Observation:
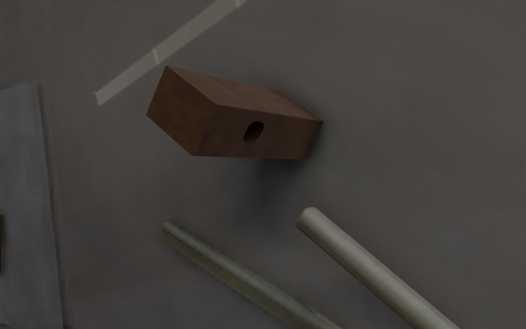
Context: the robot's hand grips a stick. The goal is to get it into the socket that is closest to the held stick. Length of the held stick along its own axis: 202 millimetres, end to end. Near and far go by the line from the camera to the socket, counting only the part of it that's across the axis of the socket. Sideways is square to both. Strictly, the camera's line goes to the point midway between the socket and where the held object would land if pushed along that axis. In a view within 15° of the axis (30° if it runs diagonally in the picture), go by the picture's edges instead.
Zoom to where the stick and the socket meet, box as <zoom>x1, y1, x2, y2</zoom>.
<zoom>170, 69, 430, 329</zoom>
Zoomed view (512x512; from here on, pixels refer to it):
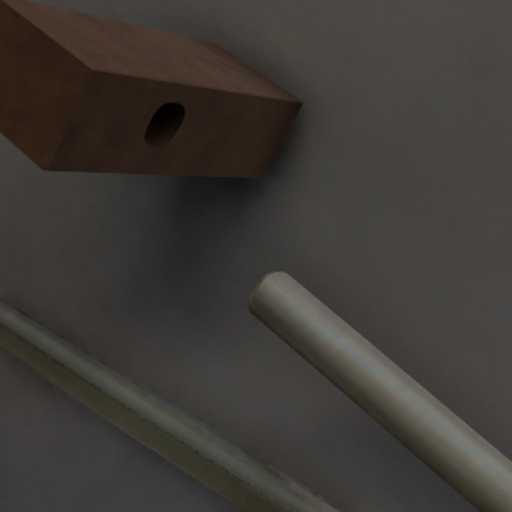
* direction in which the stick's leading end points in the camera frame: [-0.66, -0.53, 0.53]
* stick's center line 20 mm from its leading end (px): (380, 385)
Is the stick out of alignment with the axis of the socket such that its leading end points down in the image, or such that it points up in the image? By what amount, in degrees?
0 degrees
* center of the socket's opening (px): (165, 124)
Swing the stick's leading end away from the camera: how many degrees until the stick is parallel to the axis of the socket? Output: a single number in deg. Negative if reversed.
-1
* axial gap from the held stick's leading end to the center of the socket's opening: 29 mm
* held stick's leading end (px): (263, 288)
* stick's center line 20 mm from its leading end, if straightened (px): (380, 385)
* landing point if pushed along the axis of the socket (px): (124, 172)
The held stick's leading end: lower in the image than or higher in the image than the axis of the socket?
lower
